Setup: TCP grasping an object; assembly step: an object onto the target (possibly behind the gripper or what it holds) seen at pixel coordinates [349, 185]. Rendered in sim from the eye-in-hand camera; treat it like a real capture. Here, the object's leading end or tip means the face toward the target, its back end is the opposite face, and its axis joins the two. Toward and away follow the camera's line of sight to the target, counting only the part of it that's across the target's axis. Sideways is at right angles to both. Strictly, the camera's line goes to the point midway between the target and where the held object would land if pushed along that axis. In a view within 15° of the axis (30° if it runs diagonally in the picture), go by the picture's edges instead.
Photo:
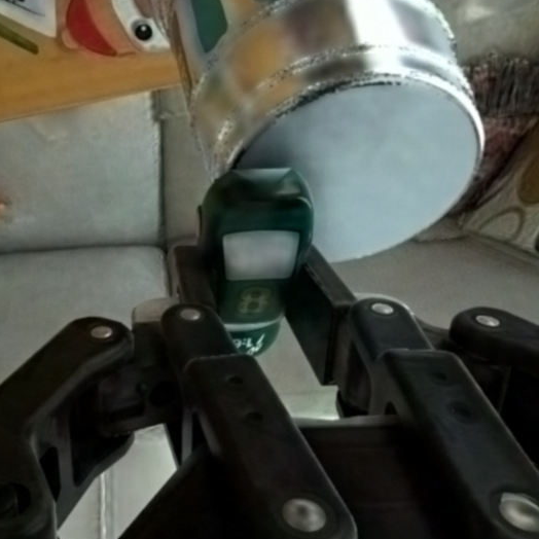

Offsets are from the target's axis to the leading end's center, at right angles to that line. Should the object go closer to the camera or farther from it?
Closer
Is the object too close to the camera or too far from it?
Too far
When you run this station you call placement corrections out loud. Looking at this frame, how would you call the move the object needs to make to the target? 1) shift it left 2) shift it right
2
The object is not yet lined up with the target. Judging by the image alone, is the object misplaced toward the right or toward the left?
Toward the left
